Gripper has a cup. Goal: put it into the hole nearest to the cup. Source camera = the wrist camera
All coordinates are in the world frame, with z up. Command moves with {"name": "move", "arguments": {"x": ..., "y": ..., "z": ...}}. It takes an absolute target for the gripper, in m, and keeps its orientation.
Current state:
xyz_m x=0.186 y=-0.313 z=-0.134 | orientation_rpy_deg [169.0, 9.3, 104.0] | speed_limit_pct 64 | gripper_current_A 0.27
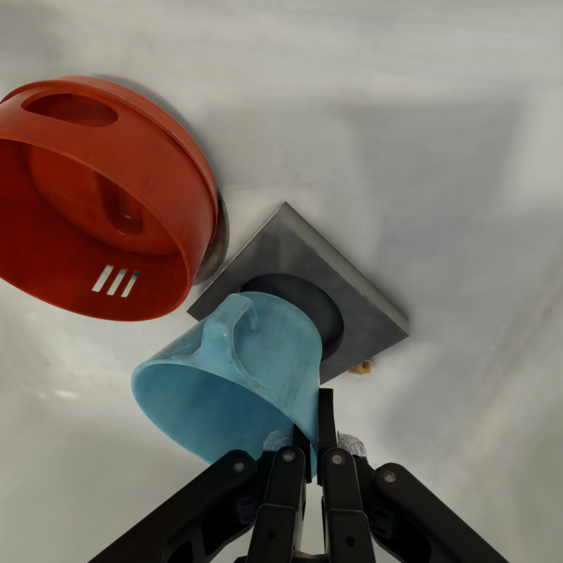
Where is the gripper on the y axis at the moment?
-0.313
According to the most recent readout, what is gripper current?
0.27 A
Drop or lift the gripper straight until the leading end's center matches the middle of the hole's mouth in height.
{"name": "move", "arguments": {"x": 0.186, "y": -0.313, "z": -0.143}}
